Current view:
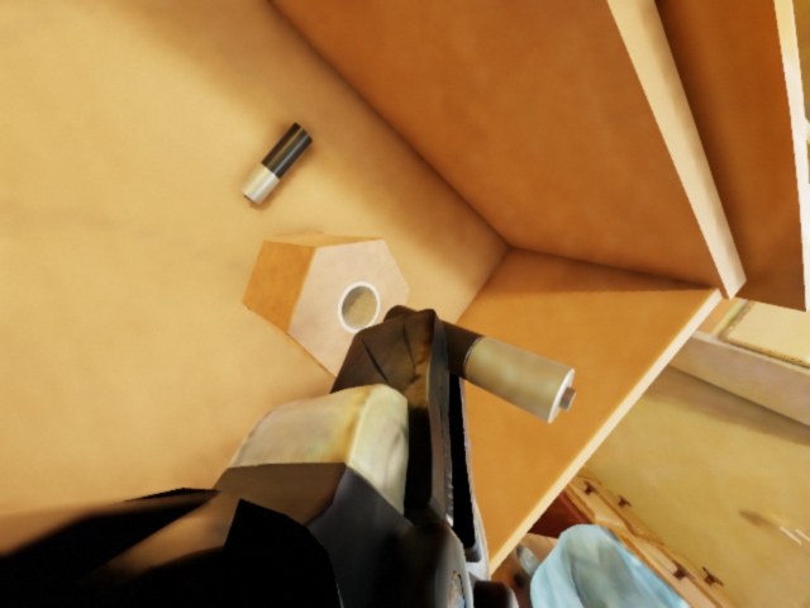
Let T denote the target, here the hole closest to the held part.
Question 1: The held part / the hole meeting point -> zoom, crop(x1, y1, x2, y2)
crop(250, 150, 570, 470)
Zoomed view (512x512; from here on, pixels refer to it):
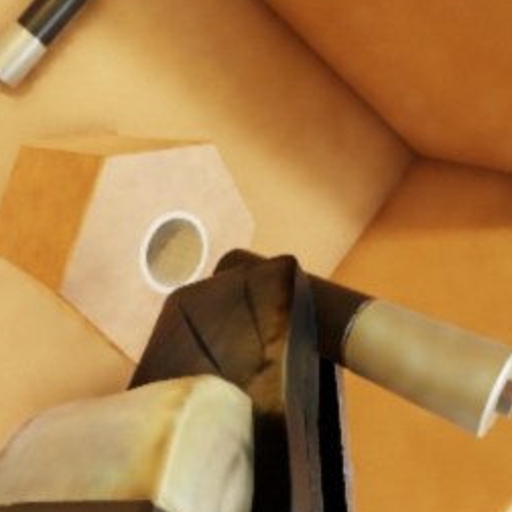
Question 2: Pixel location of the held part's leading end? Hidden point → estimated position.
(231, 275)
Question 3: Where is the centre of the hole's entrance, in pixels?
(176, 252)
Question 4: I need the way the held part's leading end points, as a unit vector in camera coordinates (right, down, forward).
[-0.71, -0.26, 0.66]
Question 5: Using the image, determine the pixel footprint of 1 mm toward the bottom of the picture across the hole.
4.5
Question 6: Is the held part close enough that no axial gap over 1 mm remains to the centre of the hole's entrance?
No
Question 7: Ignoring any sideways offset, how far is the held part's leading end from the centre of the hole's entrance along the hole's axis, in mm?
24 mm
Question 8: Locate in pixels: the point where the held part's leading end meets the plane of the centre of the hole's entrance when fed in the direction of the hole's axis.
(154, 248)
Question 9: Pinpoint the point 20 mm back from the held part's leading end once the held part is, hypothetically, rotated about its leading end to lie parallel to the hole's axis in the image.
(328, 311)
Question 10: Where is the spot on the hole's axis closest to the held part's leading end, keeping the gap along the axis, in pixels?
(252, 280)
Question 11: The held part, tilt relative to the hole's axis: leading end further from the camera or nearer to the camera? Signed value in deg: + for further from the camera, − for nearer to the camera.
-1
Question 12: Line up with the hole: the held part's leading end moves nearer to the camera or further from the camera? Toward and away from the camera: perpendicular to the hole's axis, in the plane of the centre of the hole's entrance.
Further
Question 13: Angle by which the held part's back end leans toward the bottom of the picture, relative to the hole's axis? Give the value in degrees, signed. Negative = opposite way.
+3
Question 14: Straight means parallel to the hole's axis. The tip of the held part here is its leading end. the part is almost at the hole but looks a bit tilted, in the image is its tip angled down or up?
its tip is angled up.
